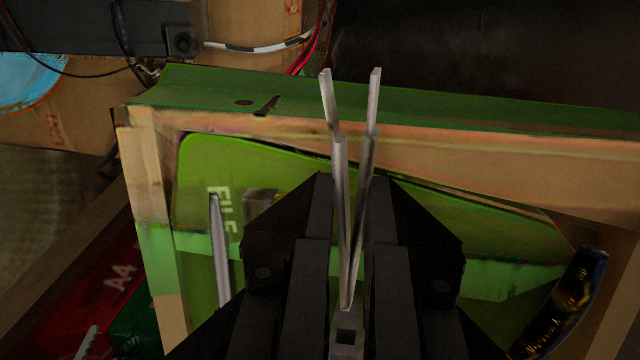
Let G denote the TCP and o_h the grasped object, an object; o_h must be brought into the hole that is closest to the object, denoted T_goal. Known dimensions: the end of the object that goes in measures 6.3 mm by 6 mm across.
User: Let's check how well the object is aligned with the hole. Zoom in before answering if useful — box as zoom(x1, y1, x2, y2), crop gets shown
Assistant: zoom(240, 220, 380, 360)
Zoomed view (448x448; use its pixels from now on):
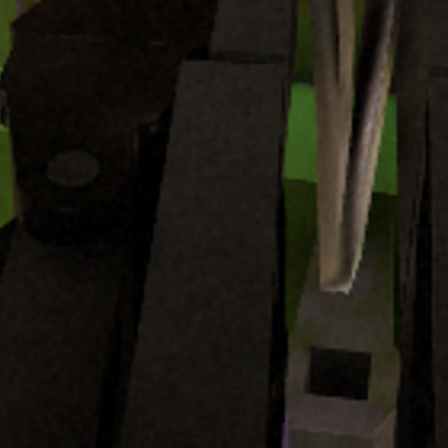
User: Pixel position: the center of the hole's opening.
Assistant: (338, 373)
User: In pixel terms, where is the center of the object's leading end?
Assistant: (340, 274)
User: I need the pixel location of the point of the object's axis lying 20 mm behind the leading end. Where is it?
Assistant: (345, 166)
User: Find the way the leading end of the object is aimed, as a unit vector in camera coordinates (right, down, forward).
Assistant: [0.00, 0.82, 0.57]
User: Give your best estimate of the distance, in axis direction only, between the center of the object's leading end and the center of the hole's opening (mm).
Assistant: 19.1 mm
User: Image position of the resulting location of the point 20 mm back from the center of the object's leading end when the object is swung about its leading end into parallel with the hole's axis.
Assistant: (344, 151)
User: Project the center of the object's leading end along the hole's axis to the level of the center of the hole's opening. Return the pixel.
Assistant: (336, 381)
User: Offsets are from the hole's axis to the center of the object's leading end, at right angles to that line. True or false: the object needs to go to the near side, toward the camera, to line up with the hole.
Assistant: False
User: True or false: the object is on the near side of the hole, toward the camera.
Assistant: True
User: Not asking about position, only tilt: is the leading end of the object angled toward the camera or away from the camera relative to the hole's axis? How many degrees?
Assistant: away, 8°
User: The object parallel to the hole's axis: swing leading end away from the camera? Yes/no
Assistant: no
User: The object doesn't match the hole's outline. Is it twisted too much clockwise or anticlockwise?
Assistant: clockwise
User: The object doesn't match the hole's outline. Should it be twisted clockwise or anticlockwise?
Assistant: anticlockwise
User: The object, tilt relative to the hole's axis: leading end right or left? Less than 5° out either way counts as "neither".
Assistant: neither
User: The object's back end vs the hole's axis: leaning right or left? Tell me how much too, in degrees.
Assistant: right, 1°
